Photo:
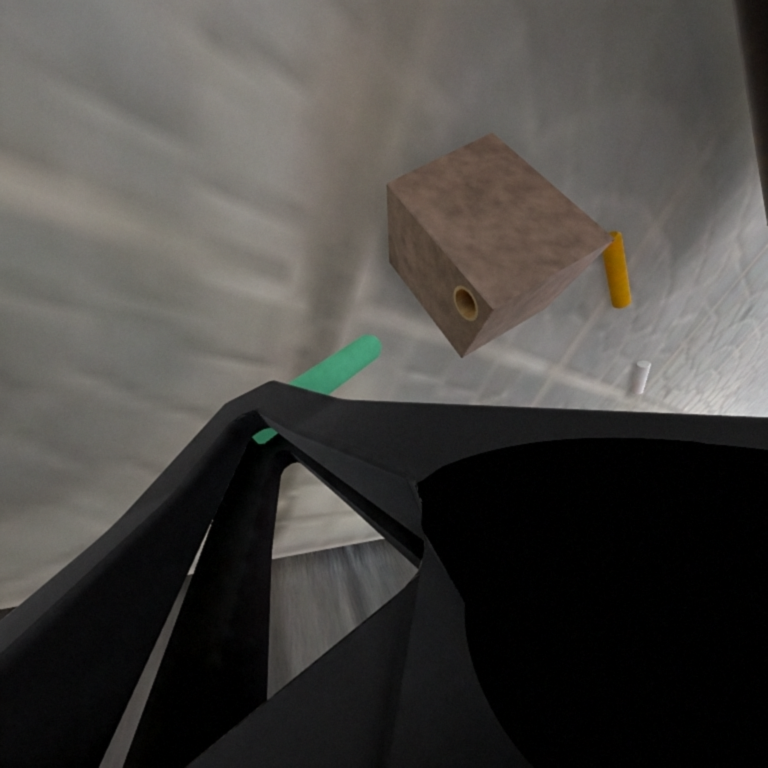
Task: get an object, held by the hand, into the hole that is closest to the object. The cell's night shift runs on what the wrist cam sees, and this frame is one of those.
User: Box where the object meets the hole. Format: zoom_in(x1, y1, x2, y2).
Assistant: zoom_in(250, 170, 500, 420)
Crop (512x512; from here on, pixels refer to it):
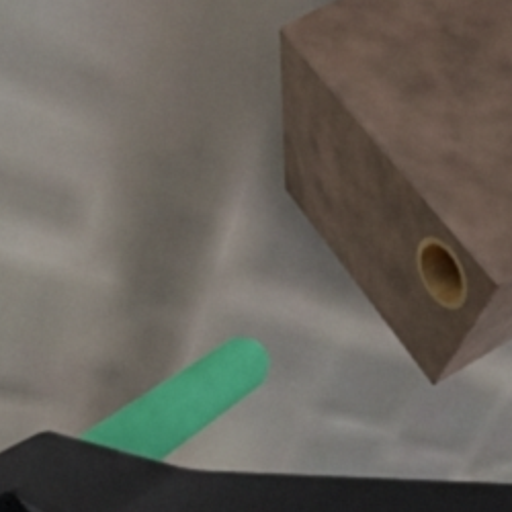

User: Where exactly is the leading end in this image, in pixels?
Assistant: (258, 353)

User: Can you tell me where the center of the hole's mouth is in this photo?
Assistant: (440, 274)

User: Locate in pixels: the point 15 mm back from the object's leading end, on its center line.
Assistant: (184, 405)

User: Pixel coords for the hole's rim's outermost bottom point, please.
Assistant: (454, 302)

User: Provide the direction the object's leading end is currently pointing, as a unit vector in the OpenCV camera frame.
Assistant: [0.71, -0.57, 0.40]

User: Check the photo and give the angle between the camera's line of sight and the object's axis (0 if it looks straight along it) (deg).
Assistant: 62

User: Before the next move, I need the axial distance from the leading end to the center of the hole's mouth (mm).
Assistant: 31

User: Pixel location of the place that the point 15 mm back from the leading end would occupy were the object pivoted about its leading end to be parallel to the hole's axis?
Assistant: (175, 399)

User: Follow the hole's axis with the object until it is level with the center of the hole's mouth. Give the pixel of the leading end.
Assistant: (417, 264)

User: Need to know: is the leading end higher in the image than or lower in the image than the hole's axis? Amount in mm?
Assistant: 3 mm higher

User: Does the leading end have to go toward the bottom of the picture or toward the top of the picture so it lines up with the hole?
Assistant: Down

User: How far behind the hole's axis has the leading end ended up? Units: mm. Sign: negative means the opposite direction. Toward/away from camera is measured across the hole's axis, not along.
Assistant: 5

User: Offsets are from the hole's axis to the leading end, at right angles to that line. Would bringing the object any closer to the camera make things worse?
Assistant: No

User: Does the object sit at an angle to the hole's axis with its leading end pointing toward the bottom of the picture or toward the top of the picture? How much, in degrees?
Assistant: 5 degrees up

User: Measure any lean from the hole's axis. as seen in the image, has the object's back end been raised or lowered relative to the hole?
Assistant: it's been lowered.

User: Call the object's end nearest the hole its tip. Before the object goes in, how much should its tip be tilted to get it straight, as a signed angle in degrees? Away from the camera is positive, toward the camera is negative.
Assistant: -19°
